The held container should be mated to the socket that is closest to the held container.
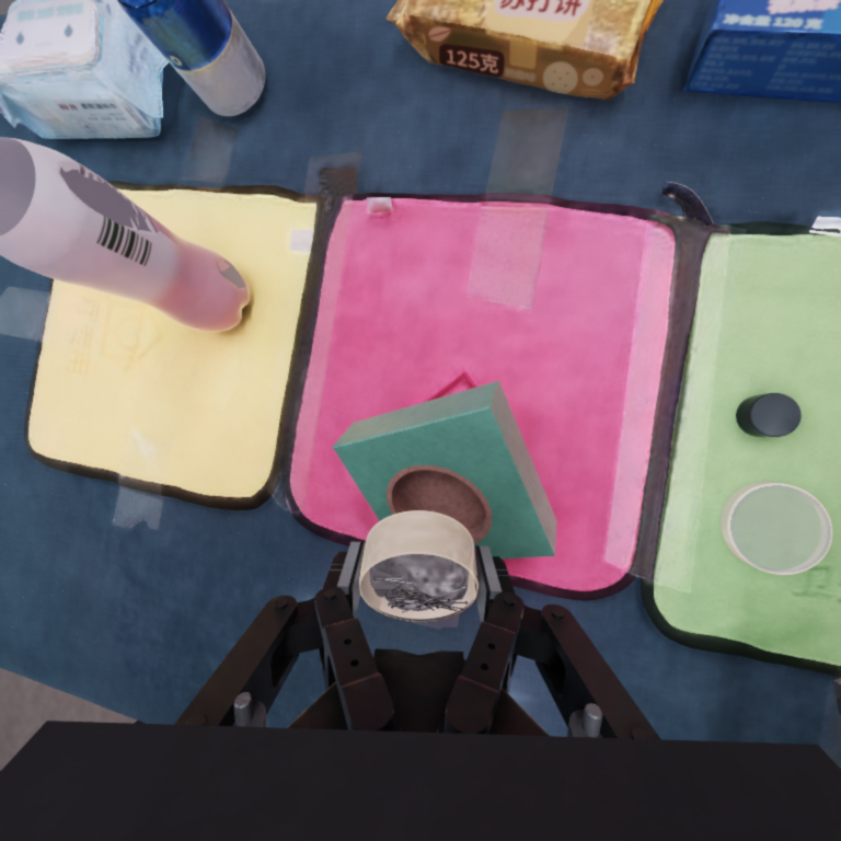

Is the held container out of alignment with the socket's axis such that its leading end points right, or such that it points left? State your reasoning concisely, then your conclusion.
Leading end at [419, 547]
30 mm back along its center line: [418, 600]
If it were straight, that would be at [399, 596]
The difference has a component of 19.2 px right
At about 2.13 px/mm, that's 19.2 / 2.13 = 9.0 mm
Its rear end leans asin(9.0 / 30) = 17° that way, so its leading end points left
=> left
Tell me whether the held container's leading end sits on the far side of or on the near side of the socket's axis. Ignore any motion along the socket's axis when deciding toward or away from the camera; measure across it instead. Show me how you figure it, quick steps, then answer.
Leading end at [419, 547], socket at [437, 509]
Gap along the axis ≈ 33.8 mm
Pushed straight in, it lands at [437, 504]
Its miss has a component of 4.5 px to the near side
Scale that way ≈ 1.13 px/mm
Offset = 4.5 / 1.13 = 4.0 mm
=> near side
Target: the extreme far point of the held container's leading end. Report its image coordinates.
[407, 578]
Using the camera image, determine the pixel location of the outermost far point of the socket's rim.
[425, 538]
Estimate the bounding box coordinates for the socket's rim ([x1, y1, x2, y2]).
[391, 470, 485, 543]
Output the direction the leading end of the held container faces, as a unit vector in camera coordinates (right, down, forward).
[0.02, -0.57, 0.82]
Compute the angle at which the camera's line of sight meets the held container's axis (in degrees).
53 deg
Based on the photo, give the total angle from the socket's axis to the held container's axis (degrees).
18 deg
